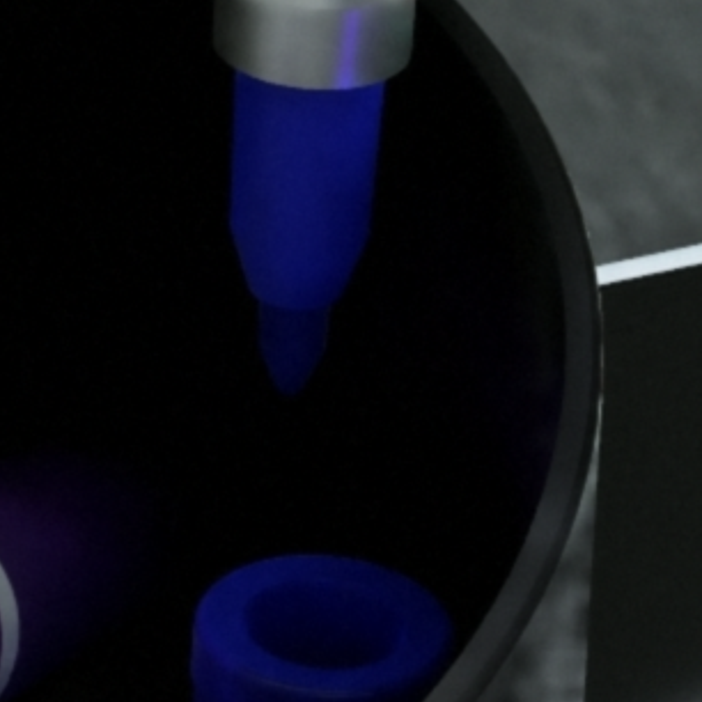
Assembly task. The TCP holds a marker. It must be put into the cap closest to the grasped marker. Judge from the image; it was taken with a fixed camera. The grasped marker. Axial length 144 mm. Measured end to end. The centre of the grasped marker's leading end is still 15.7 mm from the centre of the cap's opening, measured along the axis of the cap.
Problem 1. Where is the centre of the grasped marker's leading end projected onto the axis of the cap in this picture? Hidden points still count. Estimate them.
[344, 402]
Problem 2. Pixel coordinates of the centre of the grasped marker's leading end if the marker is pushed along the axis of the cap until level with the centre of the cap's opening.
[270, 608]
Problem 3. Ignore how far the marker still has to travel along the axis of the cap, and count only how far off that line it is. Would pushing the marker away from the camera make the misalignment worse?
Yes
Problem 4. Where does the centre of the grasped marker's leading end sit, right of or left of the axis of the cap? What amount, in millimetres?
Left, 3.4 mm
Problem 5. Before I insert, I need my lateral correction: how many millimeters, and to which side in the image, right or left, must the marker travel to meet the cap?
3.4 mm, right
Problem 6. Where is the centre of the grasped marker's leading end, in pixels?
[288, 389]
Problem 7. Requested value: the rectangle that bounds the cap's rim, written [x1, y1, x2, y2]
[248, 580, 402, 665]
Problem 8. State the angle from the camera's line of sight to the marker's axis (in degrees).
60 degrees
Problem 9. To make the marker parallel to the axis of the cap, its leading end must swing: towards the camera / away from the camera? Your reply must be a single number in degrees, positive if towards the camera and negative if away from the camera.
-1
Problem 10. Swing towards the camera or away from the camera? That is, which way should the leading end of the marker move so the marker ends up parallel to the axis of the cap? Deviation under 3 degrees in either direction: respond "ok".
ok
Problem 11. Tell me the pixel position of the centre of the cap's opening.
[325, 622]
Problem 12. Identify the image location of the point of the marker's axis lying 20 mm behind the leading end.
[309, 91]
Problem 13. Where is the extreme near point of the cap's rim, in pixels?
[322, 665]
